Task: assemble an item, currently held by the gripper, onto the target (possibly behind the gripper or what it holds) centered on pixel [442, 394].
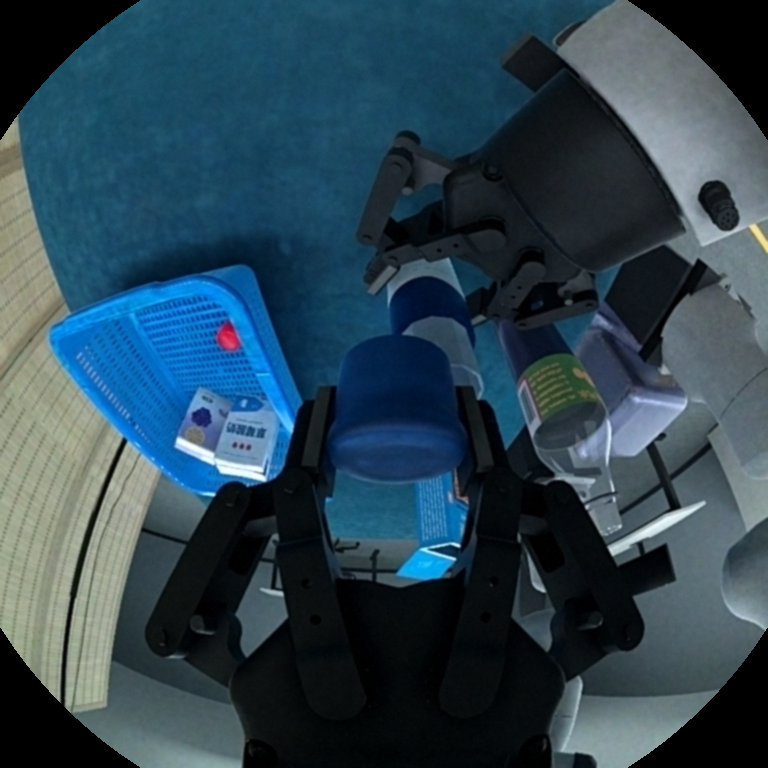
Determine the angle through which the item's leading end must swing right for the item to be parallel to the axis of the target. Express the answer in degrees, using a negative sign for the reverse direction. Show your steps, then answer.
Leading end at (395, 374)
30 mm back along its center line: (396, 441)
If it were straight, that would be at (397, 437)
The difference has a component of 1.9 px left
At about 2.88 px/mm, that's 1.9 / 2.88 = 0.7 mm
Its tail end leans asin(0.7 / 30) = 1° that way, so its leading end points right
So: -1

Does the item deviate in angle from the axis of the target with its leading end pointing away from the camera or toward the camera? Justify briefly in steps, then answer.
Leading end at (395, 374)
30 mm back along its center line: (396, 441)
If it were straight, that would be at (397, 437)
The difference has a component of 4.8 px away from the camera
At about 1.59 px/mm, that's 4.8 / 1.59 = 3.0 mm
Its tail end leans asin(3.0 / 30) = 6° that way, so its leading end points toward the camera
So: Toward

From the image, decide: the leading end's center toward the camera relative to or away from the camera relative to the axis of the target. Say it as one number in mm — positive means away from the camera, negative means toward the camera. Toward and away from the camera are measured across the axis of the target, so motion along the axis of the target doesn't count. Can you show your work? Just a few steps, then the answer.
Leading end at (395, 374), target at (442, 394)
Gap along the axis ≈ 5.8 mm
Pushed straight on, it lands at (395, 365)
Its miss has a component of 33.9 px toward the camera
Scale that way ≈ 1.57 px/mm
Offset = 33.9 / 1.57 = 21.6 mm
So: -21.6

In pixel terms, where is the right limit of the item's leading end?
(451, 369)

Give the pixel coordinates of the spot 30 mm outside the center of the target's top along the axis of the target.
(451, 449)

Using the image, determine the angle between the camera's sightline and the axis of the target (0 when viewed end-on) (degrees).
50 degrees

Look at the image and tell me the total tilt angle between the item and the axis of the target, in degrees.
6 degrees

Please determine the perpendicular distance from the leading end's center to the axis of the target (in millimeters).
29.1 mm
